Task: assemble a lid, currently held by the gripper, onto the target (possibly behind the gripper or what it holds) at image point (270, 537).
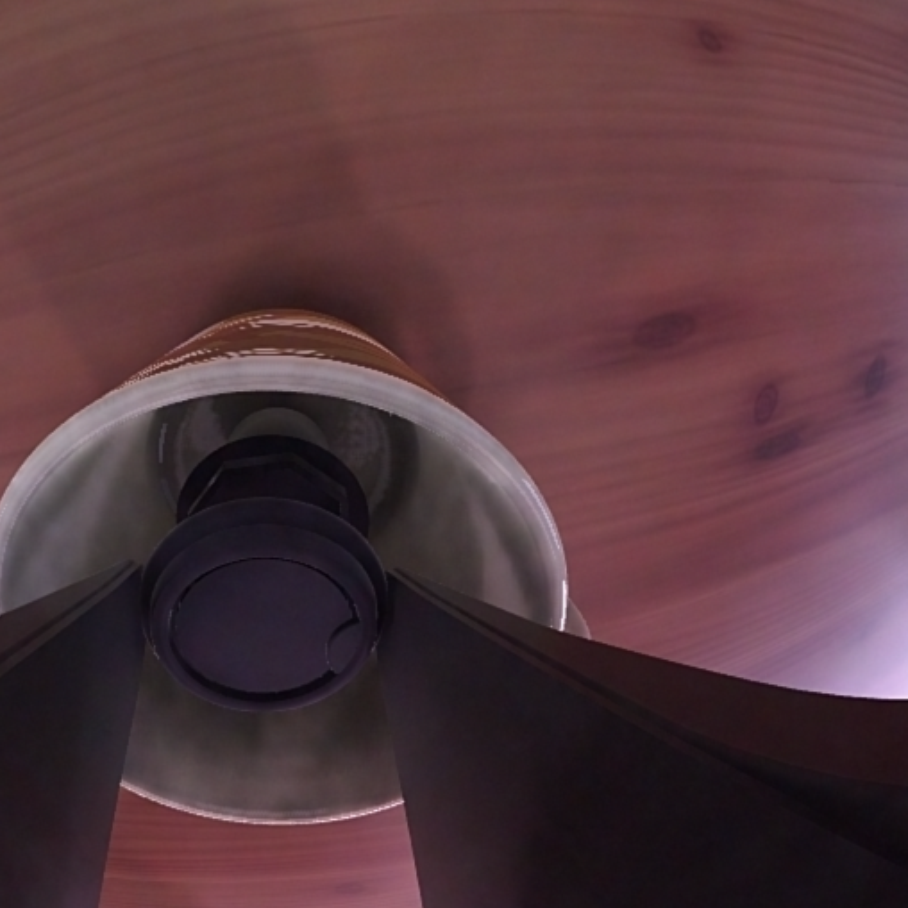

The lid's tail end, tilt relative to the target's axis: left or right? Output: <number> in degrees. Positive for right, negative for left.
4
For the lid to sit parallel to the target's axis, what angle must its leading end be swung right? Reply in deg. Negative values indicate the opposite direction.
4
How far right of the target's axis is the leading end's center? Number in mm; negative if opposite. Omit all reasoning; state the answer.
0
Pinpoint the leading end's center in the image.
(263, 606)
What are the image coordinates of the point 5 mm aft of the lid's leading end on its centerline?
(264, 628)
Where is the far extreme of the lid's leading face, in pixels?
(256, 691)
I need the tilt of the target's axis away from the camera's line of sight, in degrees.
31
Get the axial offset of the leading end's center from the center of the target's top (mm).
21
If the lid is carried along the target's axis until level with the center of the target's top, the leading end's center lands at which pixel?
(269, 535)
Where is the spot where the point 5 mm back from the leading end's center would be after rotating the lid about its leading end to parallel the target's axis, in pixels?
(261, 627)
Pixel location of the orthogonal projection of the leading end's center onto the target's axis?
(264, 608)
